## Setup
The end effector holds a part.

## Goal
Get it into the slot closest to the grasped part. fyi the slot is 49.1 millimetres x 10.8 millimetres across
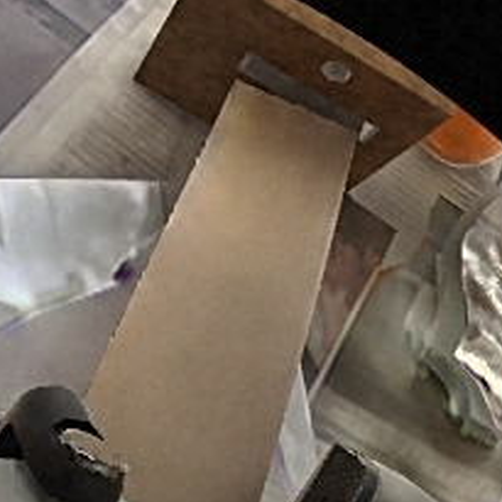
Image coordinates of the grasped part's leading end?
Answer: (295, 111)
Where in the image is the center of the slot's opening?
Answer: (308, 99)
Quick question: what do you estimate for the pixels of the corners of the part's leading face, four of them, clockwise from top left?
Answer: (237, 76), (358, 132), (350, 144), (231, 89)
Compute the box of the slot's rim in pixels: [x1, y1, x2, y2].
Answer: [241, 55, 374, 140]
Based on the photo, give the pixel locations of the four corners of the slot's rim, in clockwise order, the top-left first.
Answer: (253, 55), (374, 127), (359, 140), (241, 70)
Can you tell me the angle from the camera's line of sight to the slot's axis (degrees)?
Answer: 53 degrees
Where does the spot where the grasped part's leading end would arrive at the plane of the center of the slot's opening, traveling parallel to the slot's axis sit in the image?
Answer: (302, 91)
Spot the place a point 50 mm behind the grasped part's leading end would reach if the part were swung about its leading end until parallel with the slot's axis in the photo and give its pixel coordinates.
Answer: (244, 237)
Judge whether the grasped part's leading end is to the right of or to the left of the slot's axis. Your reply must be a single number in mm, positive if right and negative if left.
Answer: -2.7
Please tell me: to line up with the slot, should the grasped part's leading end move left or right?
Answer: Right
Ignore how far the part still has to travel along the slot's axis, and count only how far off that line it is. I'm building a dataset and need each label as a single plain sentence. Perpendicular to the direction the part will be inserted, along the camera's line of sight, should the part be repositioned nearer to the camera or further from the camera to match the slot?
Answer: It should be repositioned further from the camera.
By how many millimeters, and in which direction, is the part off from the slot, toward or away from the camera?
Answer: 2.7 mm toward the camera
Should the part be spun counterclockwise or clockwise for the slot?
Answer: Clockwise
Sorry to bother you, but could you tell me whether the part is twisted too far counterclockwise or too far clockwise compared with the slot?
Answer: Counterclockwise
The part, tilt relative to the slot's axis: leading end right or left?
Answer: Left
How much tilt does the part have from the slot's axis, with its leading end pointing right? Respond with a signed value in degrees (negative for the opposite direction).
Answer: -2
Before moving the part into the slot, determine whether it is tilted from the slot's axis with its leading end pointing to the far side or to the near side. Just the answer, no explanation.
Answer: Far side
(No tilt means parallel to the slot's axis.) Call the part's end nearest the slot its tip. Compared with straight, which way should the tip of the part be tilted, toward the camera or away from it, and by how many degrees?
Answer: Toward the camera, 13°
